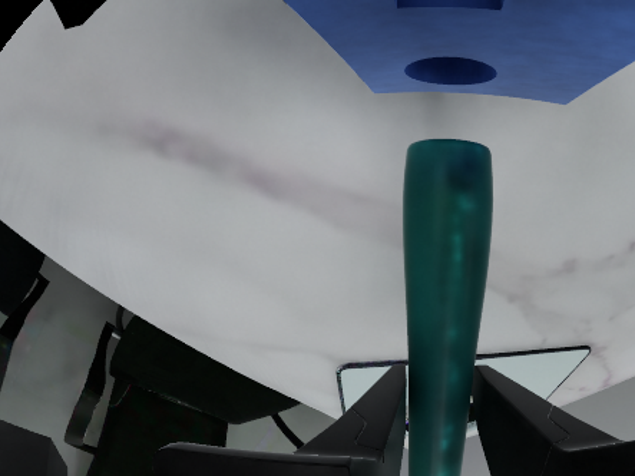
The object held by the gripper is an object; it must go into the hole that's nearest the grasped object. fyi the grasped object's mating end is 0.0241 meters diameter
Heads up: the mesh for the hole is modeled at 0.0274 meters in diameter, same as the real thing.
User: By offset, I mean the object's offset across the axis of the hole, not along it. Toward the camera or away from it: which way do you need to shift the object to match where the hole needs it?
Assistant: Away
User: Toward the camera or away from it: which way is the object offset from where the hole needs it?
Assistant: Toward
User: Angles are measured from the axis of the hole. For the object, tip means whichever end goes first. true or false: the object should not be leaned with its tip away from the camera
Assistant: true
